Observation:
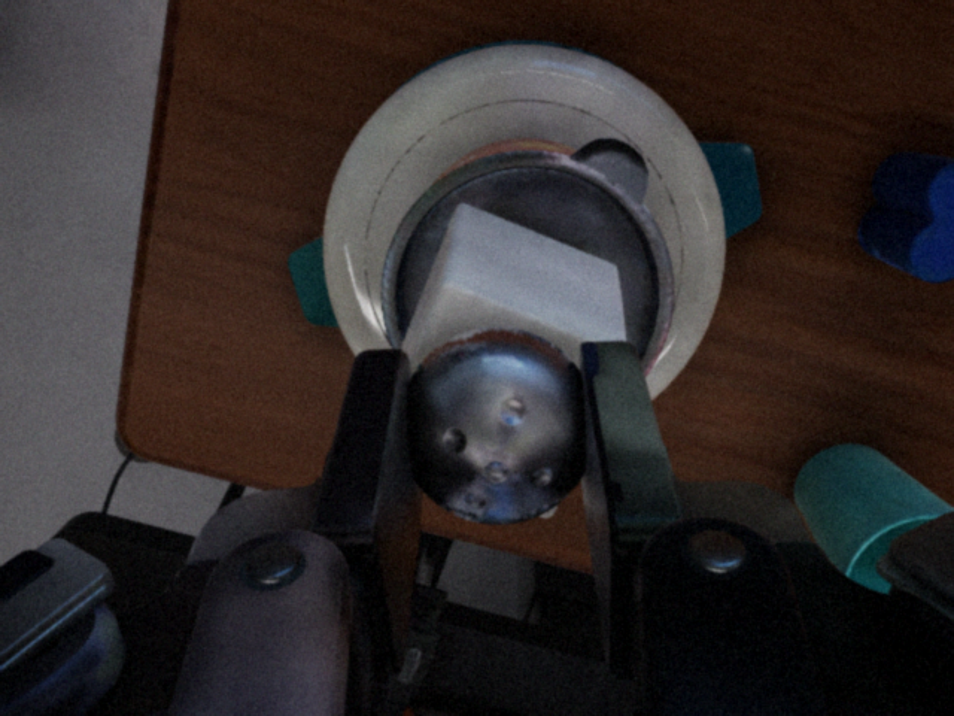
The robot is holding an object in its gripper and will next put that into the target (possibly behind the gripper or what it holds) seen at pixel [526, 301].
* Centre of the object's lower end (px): (506, 310)
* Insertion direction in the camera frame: [0.05, -0.31, 0.95]
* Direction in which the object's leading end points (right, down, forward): [0.05, -0.27, 0.96]
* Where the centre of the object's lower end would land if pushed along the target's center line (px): (507, 298)

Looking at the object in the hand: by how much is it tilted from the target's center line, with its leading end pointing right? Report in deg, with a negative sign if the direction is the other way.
0

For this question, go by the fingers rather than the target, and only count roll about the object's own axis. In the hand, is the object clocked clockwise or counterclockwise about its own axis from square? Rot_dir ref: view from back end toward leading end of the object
Clockwise

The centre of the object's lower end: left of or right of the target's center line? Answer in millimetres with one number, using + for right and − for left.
-4.3

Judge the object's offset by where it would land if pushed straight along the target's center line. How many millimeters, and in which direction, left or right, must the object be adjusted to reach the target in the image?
4.3 mm, right

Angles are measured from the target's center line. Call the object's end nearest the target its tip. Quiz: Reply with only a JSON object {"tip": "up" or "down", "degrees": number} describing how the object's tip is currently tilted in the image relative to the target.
{"tip": "down", "degrees": 2}
